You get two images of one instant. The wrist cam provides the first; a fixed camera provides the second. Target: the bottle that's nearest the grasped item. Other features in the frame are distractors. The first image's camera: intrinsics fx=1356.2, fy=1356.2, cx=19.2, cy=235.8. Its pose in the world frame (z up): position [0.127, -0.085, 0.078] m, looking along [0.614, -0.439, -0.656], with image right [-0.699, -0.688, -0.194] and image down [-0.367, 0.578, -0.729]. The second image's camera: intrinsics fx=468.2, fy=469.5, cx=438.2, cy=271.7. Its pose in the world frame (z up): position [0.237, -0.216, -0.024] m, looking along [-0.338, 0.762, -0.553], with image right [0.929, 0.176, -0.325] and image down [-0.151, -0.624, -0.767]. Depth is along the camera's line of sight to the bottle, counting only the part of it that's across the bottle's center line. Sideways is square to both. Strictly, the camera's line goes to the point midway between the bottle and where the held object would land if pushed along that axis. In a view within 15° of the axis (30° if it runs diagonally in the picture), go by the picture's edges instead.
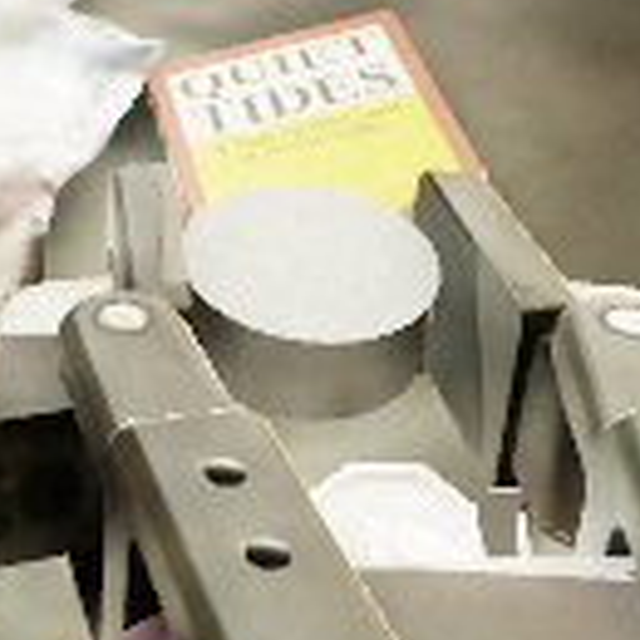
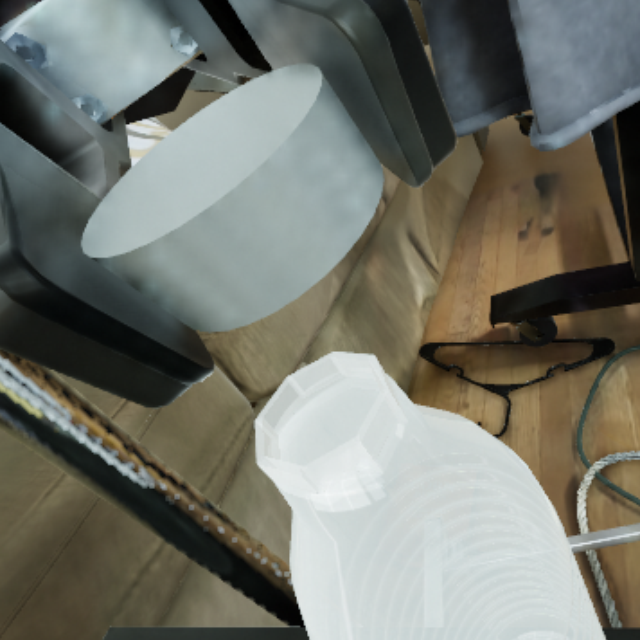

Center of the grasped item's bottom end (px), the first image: (295, 334)
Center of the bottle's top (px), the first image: (386, 533)
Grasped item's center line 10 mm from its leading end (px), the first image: (305, 269)
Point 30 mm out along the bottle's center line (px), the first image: (382, 383)
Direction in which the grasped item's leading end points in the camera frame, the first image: [0.01, 0.79, 0.61]
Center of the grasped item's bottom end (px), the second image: (277, 228)
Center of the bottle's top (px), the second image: (319, 405)
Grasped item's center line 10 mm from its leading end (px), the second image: (216, 163)
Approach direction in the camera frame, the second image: [0.33, 0.77, 0.55]
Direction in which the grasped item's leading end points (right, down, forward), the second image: [0.42, 0.62, 0.66]
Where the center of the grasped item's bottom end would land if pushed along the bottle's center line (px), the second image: (382, 395)
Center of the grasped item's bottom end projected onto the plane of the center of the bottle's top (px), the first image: (310, 496)

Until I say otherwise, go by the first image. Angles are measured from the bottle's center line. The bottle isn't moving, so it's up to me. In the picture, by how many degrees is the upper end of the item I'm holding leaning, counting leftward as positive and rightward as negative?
-10°

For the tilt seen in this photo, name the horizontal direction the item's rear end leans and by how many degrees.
Right, 10°

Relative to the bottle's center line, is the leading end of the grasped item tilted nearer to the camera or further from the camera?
Nearer

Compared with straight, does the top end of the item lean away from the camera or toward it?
away

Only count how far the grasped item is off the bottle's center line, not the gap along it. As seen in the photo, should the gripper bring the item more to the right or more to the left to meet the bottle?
It should bring it more to the right.

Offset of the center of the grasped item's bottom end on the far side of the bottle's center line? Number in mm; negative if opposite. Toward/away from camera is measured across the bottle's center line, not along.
+6

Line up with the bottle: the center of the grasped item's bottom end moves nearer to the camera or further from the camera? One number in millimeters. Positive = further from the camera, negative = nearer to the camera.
-6

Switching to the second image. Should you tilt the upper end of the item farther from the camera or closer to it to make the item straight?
farther

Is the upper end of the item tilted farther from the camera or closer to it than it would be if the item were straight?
closer

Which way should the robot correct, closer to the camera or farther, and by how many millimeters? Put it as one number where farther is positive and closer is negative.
+7 mm
